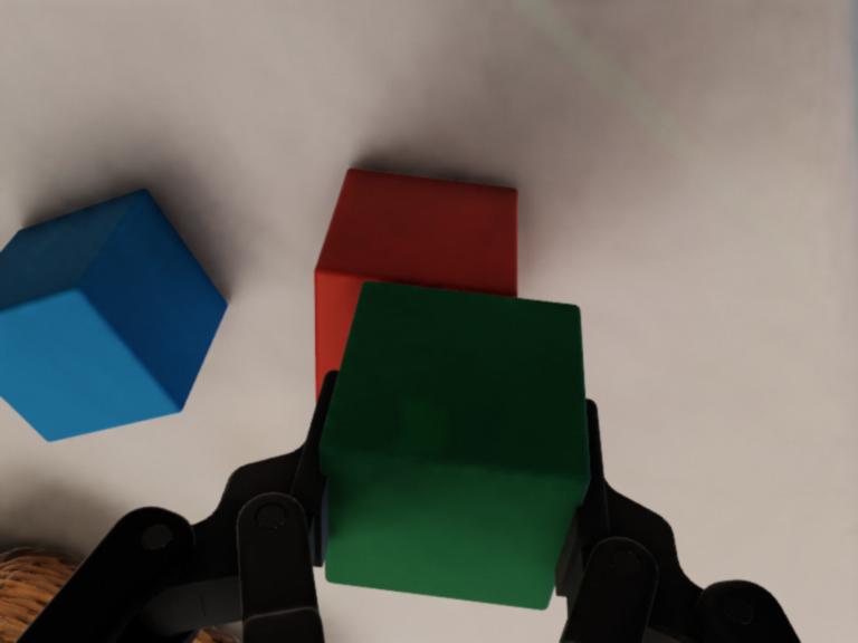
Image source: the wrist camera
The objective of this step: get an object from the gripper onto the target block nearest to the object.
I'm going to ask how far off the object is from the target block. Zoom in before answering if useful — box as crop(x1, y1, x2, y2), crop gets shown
crop(330, 100, 840, 610)
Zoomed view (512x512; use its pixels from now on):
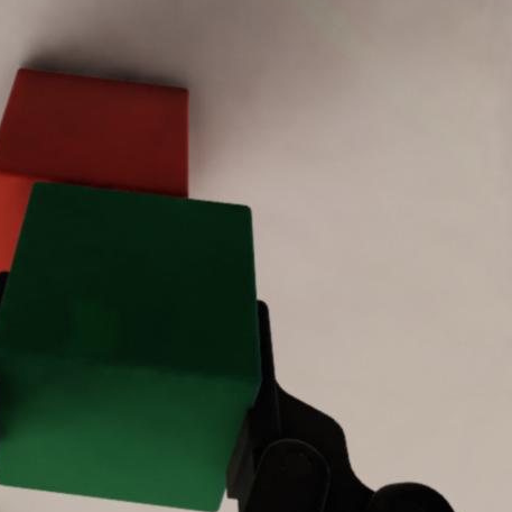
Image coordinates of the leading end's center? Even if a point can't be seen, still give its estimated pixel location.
(132, 265)
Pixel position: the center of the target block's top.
(79, 257)
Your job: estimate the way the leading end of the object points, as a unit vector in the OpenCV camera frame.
[0.10, -0.66, 0.74]
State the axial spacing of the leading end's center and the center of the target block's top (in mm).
6.3
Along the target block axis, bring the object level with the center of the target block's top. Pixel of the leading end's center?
(134, 248)
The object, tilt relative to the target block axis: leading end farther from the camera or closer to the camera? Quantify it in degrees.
1° closer
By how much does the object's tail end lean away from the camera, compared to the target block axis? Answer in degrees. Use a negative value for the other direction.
1
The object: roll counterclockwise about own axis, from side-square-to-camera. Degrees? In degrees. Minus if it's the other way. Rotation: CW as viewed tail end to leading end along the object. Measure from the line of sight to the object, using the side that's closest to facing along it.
-1
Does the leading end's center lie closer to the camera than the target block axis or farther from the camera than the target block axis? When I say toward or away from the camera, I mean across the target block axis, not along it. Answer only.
closer
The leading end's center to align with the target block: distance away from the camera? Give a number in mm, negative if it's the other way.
5.6
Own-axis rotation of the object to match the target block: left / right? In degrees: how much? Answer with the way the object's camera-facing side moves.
1° right
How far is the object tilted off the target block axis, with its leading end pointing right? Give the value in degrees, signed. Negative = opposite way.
1
